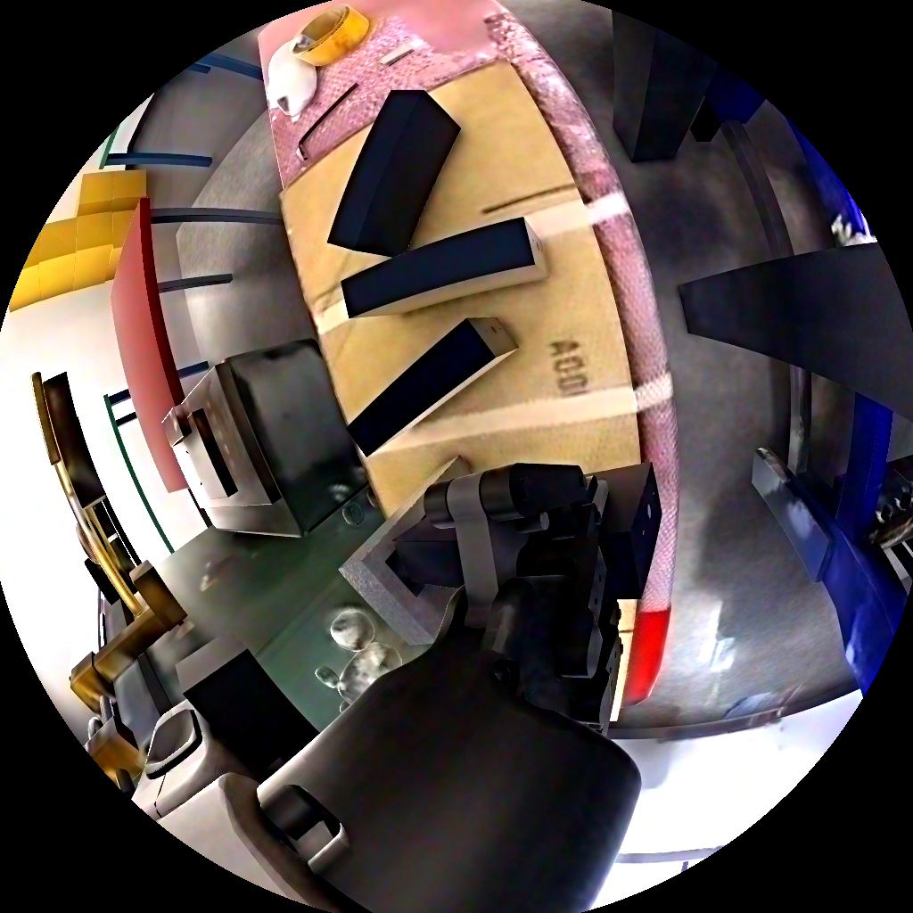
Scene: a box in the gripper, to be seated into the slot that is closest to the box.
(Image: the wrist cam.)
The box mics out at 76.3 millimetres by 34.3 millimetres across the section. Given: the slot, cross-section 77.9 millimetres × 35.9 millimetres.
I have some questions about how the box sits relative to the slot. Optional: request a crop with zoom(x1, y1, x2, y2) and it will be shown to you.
zoom(360, 290, 780, 710)
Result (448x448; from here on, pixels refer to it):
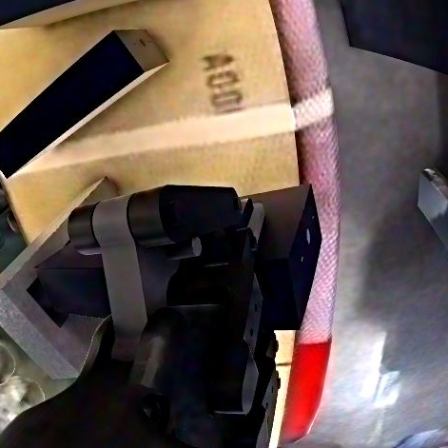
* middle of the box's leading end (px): (82, 262)
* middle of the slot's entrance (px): (69, 275)
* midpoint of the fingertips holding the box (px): (251, 254)
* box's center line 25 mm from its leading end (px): (107, 261)
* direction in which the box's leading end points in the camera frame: [-0.71, 0.19, 0.68]
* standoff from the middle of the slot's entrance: 15.0 mm
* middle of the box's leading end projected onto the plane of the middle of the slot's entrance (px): (68, 267)
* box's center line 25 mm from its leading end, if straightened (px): (107, 251)

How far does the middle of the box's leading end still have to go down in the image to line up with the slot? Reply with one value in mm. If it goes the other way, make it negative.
5.4

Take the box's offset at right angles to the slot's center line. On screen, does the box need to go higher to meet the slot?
No

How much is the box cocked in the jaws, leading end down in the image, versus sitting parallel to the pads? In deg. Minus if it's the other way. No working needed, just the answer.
0

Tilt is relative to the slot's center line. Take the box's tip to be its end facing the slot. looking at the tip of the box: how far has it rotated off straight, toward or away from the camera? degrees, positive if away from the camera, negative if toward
+8°

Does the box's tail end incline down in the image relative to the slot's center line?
yes

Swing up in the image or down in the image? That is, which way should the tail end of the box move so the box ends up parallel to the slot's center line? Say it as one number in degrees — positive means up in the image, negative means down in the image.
15

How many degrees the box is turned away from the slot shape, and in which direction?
9° clockwise

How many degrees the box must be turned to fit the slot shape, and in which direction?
9° counterclockwise

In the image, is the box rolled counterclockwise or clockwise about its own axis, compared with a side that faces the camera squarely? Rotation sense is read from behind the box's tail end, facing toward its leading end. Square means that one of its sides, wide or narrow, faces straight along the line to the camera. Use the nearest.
counterclockwise
